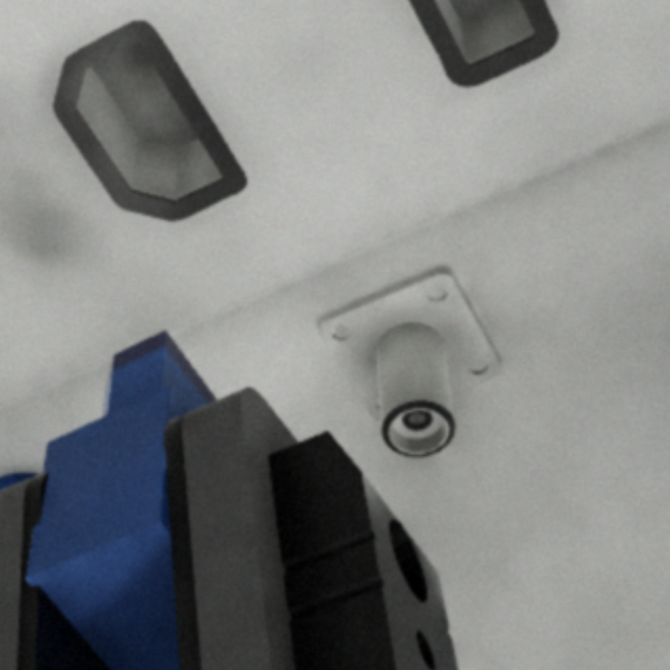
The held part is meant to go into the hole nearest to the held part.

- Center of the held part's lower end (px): (180, 417)
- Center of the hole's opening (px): (142, 132)
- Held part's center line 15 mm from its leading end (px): (173, 533)
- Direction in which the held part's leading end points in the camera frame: [0.06, -0.65, 0.76]
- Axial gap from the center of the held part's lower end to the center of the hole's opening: 42.9 mm
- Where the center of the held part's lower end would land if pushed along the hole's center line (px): (197, 163)
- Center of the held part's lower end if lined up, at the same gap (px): (113, 383)

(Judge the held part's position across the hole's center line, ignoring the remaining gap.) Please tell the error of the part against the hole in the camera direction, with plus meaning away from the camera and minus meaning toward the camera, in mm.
+3.2 mm

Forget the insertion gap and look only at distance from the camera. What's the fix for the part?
Move it toward the camera.

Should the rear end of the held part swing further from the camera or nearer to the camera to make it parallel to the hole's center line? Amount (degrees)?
1 degree further
